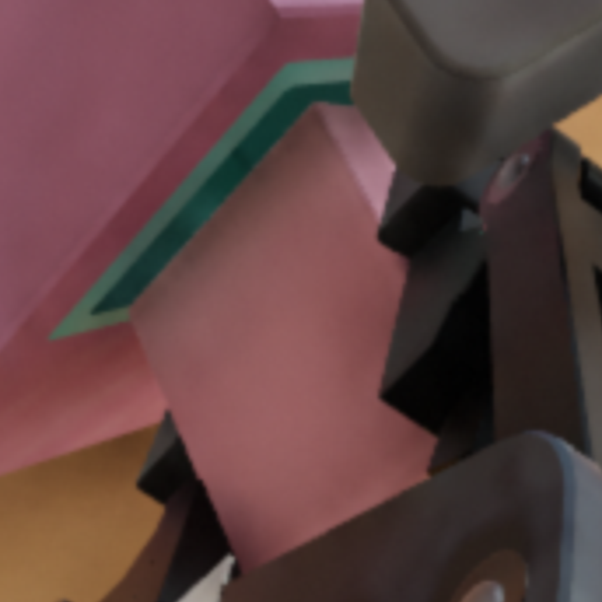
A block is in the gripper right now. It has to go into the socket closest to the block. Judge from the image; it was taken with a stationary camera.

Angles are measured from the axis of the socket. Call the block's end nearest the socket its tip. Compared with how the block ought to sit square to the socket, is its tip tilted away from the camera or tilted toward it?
Away from the camera

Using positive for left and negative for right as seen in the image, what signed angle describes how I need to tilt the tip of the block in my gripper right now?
6°

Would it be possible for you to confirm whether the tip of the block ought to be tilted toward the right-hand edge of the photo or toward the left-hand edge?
It ought to be tilted toward the left-hand edge.

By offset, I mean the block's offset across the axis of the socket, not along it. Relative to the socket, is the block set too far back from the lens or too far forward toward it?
Too far back from the lens, 2.5 mm.

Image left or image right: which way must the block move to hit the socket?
Image left

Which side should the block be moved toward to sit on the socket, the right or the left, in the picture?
left

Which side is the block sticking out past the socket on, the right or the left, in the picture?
right
